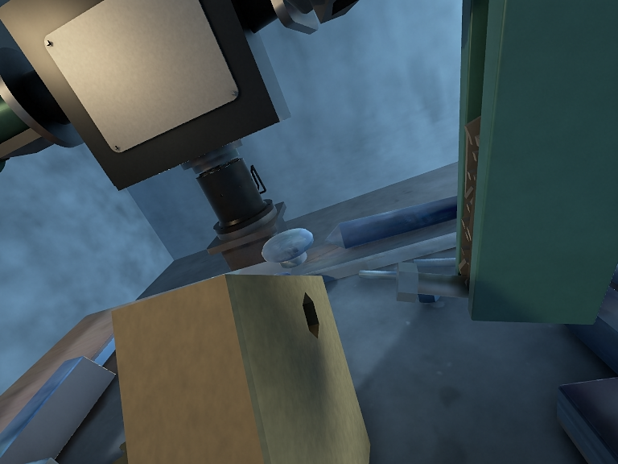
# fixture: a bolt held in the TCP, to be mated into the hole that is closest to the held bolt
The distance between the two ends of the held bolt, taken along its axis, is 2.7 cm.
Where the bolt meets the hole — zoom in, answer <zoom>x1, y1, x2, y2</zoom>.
<zoom>280, 150, 550, 420</zoom>
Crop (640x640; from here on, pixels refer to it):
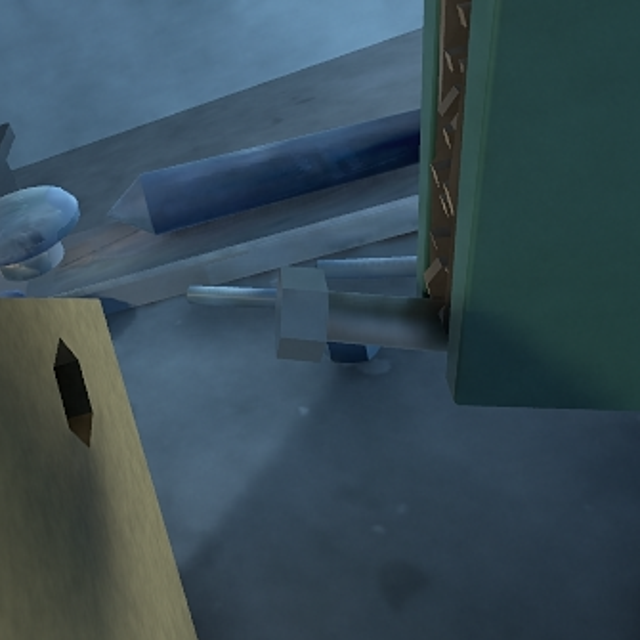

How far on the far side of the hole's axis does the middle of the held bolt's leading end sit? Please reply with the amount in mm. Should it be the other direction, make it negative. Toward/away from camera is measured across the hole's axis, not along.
6.7

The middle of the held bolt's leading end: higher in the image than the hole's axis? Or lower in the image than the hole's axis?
higher

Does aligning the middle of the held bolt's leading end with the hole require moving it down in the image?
yes

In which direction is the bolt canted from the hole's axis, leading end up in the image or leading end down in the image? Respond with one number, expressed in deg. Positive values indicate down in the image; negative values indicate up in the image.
-21

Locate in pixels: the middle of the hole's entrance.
(74, 391)

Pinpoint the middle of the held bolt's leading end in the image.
(278, 311)

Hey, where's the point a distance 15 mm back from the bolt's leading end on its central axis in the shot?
(412, 323)

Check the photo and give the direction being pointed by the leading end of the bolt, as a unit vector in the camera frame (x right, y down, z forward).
[-0.97, -0.05, 0.24]

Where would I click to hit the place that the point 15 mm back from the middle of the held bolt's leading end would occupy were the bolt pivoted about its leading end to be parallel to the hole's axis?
(404, 276)

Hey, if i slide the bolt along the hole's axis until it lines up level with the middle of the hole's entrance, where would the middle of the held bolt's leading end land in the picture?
(82, 366)
